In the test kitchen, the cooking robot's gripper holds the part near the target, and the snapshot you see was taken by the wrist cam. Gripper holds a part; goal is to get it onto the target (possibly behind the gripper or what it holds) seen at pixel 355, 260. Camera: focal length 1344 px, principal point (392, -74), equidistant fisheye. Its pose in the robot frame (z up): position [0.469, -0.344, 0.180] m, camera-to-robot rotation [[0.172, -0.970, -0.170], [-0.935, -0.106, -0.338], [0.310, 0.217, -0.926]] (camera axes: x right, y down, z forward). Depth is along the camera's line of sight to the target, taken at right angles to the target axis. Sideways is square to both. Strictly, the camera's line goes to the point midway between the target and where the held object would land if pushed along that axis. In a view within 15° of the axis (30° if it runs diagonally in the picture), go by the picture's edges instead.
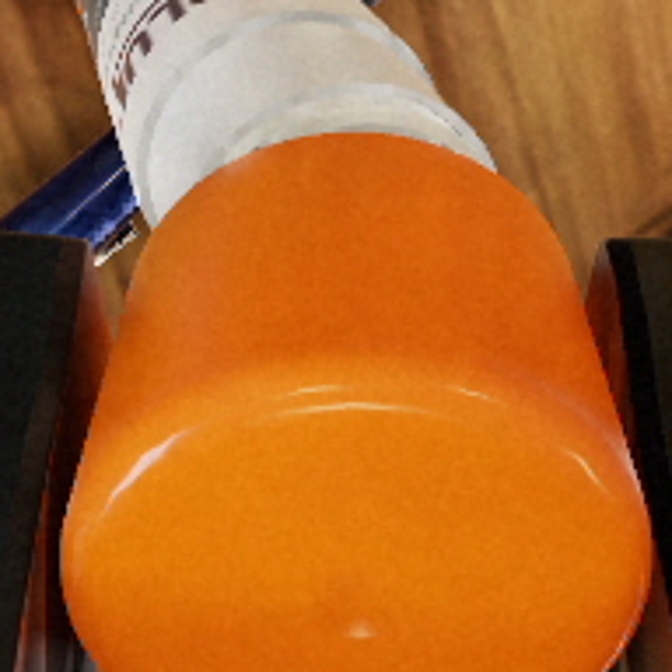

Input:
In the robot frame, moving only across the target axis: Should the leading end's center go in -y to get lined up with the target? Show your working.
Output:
Move right ≈ 2.6 mm, along [0.61, -0.80, 0.00]
Move away from the camera ≈ 3.4 mm, along [-0.80, -0.61, 0.00]
y: 2.6 × -0.8 + 3.4 × -0.61 = -4.2 mm
Answer: Yes

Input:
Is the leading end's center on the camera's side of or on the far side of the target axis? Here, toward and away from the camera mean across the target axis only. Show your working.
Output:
Leading end at (353, 332), target at (355, 260)
Gap along the axis ≈ 12.7 mm
Pushed straight on, it lands at (301, 244)
Its miss has a component of 42.2 px towards the camera
Scale that way ≈ 12.24 px/mm
Offset = 42.2 / 12.24 = 3.4 mm
Answer: Camera's side

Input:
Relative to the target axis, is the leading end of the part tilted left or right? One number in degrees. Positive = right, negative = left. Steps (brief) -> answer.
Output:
Leading end at (353, 332)
20 mm back along its center line: (367, 541)
If it were straight, that would be at (471, 525)
The difference has a component of 94.6 px left
At about 20.49 px/mm, that's 94.6 / 20.49 = 4.6 mm
Its back end leans asin(4.6 / 20) = 13° that way, so its leading end points right
Answer: 13

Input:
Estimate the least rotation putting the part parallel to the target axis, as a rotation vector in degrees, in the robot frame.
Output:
[14, 3, 0]

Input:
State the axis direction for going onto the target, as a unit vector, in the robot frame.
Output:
[0.00, 0.00, -1.00]

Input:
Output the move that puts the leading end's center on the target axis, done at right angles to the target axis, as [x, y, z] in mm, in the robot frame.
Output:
[-1.1, -4.2, 0.0]
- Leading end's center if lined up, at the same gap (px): (414, 348)
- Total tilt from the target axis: 15°
